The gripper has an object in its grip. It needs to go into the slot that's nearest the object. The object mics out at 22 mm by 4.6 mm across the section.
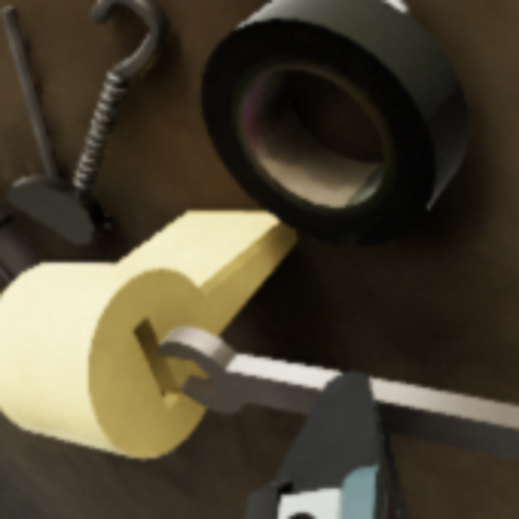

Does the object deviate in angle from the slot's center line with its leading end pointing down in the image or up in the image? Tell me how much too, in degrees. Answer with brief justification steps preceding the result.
Leading end at x=173, y=364
50 mm back along its center line: x=365, y=402
If it were straight, that would be at x=373, y=396
The difference has a component of 7.6 px down in the image
At about 5.43 px/mm, that's 7.6 / 5.43 = 1.4 mm
Its back end leans asin(1.4 / 50) = 2° that way, so its leading end points up in the image
Final answer: Up, 2°
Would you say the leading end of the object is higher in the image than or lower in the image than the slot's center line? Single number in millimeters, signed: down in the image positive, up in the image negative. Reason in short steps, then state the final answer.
Leading end at x=173, y=364, slot at x=158, y=363
Gap along the axis ≈ 6.6 mm
Pushed straight in, it lands at x=152, y=361
Its miss has a component of 1.2 px up in the image
Scale that way ≈ 4.45 px/mm
Offset = 1.2 / 4.45 = 0.3 mm
Final answer: -0.3
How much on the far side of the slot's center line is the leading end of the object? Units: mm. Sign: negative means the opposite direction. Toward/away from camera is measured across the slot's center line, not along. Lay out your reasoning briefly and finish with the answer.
Leading end at x=173, y=364, slot at x=158, y=363
Gap along the axis ≈ 6.6 mm
Pushed straight in, it lands at x=152, y=361
Its miss has a component of 6.3 px towards the camera
Scale that way ≈ 3.04 px/mm
Offset = 6.3 / 3.04 = 2.1 mm
Final answer: -2.1
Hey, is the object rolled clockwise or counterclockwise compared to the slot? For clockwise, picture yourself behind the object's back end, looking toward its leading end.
Counterclockwise
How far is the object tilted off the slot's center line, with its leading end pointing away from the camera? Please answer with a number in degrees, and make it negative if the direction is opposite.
+3
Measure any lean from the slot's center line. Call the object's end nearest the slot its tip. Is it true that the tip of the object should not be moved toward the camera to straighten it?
No
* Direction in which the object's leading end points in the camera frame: [-0.77, -0.18, 0.61]
